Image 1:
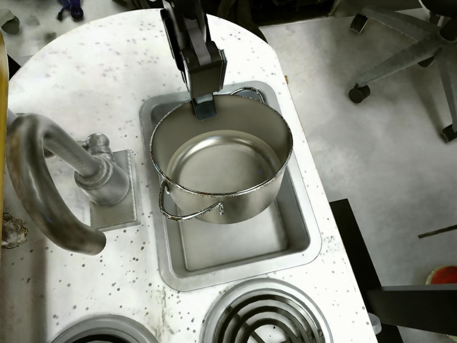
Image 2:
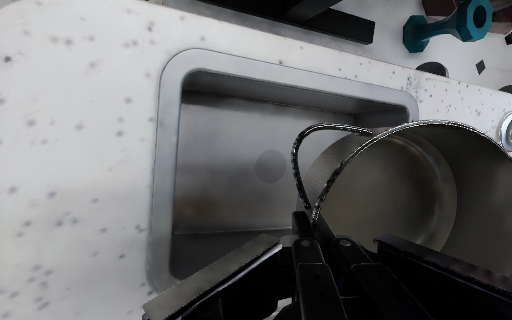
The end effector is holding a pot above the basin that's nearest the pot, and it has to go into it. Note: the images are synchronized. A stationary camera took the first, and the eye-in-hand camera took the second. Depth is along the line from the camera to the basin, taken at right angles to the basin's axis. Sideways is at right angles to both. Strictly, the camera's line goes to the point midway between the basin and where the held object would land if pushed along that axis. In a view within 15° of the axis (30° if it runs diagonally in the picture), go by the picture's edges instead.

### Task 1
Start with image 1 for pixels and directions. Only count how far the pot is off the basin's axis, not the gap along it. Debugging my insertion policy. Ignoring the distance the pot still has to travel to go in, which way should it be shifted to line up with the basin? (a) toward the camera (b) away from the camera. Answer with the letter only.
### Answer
b
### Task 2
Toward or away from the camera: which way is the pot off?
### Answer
Toward the camera
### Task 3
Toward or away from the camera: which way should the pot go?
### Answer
Away from the camera
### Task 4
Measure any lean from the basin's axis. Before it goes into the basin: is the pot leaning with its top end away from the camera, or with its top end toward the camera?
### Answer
away
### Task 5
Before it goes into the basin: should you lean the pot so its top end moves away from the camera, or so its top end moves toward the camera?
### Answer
toward
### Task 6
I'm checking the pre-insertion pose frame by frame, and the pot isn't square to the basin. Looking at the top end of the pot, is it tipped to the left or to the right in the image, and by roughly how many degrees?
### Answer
To the left, about 4.6°
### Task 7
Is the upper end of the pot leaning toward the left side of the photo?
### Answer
Yes
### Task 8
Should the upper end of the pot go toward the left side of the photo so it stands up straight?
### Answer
No
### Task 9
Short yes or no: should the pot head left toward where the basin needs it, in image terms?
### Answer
Yes
